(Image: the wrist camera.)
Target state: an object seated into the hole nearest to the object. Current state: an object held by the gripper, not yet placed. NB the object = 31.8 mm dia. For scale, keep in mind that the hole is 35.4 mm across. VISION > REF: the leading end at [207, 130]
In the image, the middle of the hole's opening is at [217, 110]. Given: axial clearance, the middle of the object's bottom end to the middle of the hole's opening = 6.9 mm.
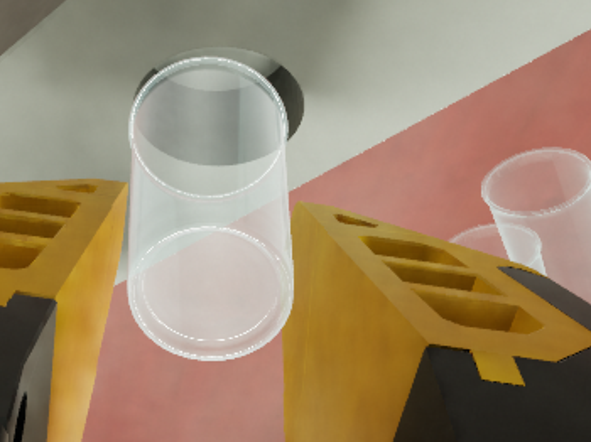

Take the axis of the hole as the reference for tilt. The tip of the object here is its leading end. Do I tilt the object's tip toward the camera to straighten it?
Yes.

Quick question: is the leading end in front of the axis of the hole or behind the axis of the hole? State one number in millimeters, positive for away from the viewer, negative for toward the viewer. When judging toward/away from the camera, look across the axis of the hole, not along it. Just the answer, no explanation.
-1

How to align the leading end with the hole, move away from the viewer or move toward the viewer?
Away
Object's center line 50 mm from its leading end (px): [209, 274]
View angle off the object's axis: 24.9°
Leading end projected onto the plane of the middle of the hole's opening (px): [207, 105]
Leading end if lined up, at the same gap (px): [218, 135]
